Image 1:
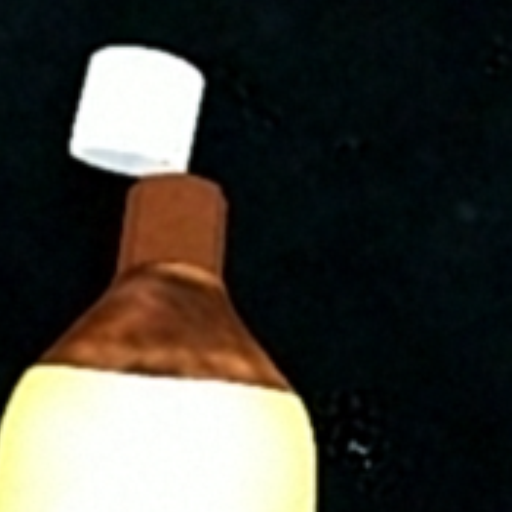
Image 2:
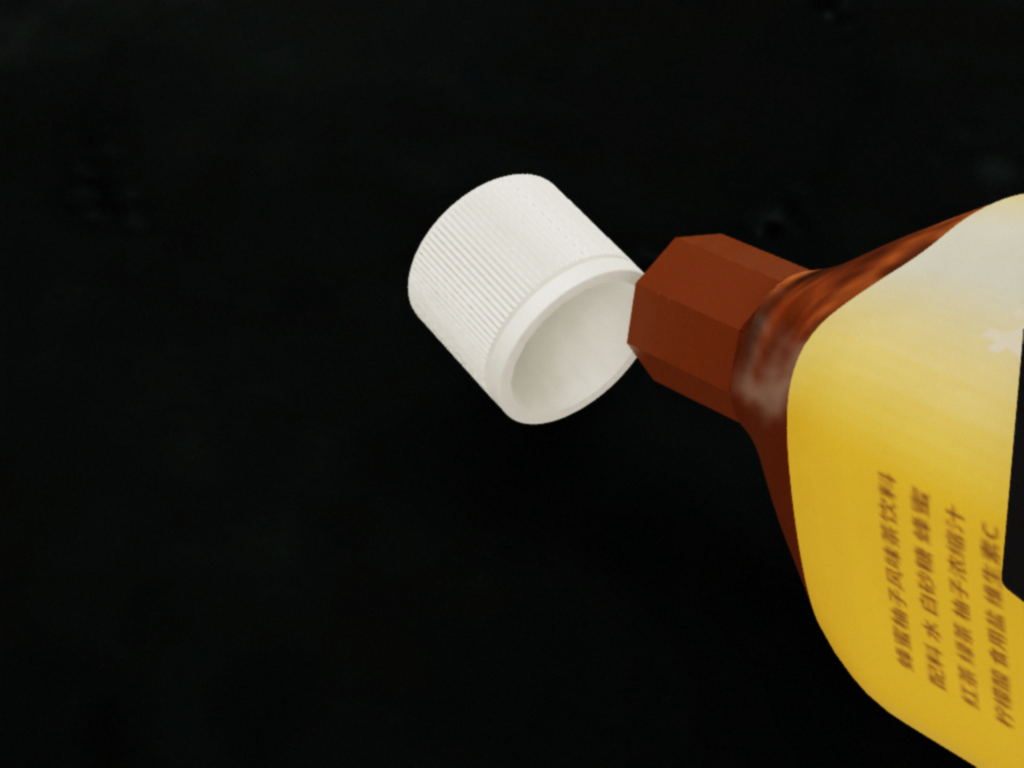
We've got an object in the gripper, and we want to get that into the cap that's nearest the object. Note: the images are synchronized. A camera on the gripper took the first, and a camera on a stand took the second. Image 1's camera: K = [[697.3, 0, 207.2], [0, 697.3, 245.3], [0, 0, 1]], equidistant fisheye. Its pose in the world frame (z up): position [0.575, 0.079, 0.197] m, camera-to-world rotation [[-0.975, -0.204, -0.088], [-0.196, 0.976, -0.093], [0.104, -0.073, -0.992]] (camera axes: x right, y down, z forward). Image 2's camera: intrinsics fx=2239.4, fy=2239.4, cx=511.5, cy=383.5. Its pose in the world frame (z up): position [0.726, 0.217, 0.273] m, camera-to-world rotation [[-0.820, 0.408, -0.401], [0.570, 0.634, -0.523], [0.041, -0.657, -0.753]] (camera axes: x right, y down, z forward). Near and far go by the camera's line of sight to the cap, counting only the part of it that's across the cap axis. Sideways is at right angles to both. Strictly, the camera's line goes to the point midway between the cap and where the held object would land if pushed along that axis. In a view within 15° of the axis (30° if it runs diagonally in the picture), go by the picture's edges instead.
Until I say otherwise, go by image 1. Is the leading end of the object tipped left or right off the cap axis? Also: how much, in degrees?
4° left

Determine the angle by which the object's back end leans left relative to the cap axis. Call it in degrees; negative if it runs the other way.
-4

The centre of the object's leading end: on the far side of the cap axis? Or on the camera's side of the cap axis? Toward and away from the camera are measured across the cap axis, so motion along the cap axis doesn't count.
camera's side

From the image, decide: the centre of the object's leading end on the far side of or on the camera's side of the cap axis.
camera's side

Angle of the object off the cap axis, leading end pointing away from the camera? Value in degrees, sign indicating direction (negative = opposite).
20

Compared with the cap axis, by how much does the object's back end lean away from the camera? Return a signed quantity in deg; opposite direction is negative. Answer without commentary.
-20

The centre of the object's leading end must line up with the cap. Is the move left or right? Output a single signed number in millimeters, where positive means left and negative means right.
13.8
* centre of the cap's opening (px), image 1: [126, 162]
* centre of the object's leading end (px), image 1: [177, 197]
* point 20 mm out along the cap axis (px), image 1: [109, 241]
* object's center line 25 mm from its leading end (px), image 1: [167, 295]
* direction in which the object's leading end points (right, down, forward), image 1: [0.07, -0.90, 0.43]
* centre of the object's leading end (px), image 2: [687, 306]
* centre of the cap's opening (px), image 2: [579, 348]
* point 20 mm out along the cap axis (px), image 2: [662, 434]
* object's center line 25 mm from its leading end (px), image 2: [807, 361]
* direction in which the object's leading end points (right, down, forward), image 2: [-0.61, -0.32, 0.72]
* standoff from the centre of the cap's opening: 7.0 mm
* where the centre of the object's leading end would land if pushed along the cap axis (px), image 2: [657, 278]
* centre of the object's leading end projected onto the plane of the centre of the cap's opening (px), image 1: [183, 168]
